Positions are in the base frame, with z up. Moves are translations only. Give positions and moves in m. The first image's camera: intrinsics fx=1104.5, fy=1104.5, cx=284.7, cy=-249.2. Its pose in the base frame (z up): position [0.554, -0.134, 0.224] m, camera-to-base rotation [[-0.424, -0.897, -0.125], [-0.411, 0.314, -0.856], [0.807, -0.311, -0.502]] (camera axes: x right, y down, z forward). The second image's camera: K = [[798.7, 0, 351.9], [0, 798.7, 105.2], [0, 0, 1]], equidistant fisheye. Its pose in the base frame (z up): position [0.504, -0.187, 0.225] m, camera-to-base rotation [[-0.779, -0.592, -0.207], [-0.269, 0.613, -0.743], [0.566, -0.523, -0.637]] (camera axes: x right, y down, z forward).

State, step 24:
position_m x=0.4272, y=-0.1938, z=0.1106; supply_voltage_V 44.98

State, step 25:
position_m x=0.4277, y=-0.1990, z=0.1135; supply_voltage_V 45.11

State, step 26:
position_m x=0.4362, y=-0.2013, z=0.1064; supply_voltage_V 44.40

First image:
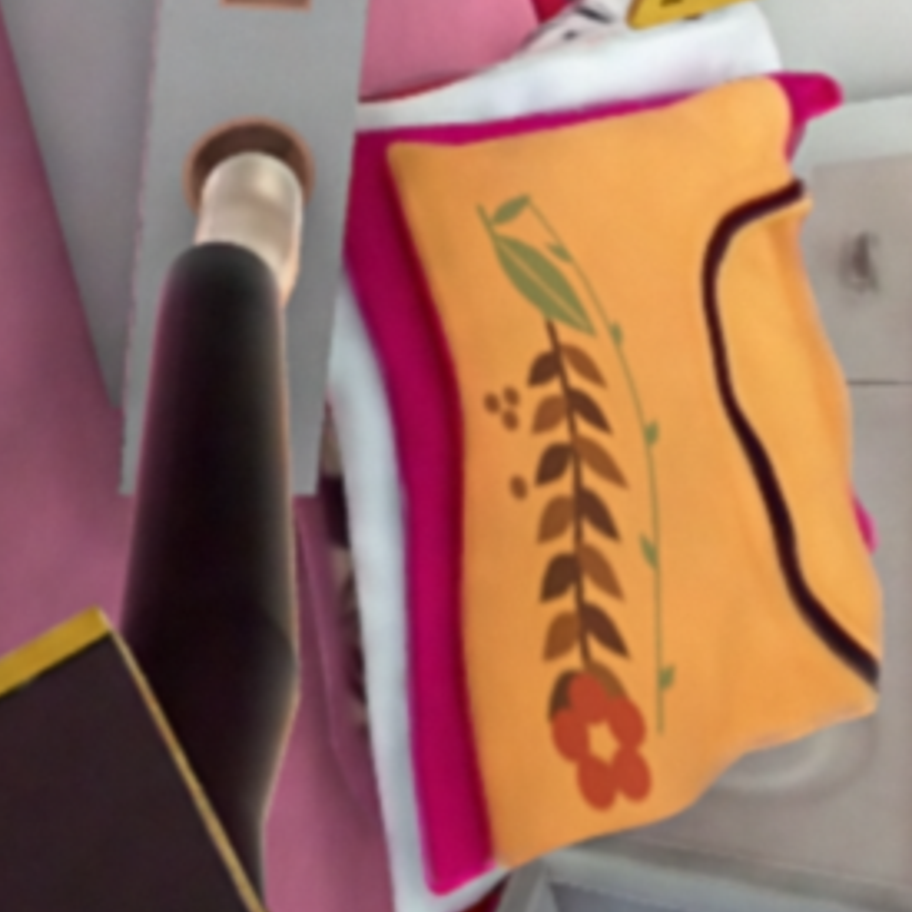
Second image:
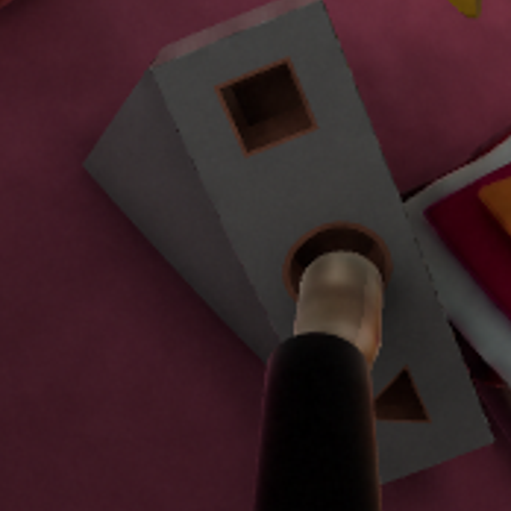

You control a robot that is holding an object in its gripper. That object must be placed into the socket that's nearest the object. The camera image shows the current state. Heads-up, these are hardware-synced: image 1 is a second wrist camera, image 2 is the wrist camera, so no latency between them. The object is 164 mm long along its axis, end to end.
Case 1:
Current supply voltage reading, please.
44.40 V
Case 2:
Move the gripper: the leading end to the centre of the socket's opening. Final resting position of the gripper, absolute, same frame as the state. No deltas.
x=0.4369, y=-0.2084, z=0.1020
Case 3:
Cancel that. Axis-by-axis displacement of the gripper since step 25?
x=0.0085, y=-0.0023, z=-0.0071
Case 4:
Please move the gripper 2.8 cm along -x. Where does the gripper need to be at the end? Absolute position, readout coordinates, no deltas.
x=0.4082, y=-0.2013, z=0.1064
